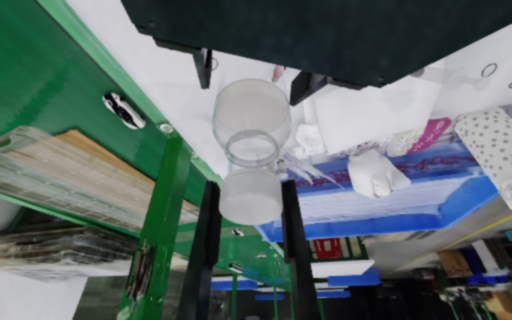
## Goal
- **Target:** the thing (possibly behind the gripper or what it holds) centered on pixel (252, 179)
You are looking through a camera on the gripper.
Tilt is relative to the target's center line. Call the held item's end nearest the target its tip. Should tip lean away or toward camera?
toward

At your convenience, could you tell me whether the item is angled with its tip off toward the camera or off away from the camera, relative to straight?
Away

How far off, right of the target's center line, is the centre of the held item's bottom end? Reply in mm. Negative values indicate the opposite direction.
-1
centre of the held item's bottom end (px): [251, 186]
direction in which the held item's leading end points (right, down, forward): [0.00, -0.74, 0.68]
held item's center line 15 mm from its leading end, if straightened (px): [251, 208]
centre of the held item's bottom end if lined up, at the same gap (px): [252, 186]
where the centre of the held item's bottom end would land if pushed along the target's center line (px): [251, 179]
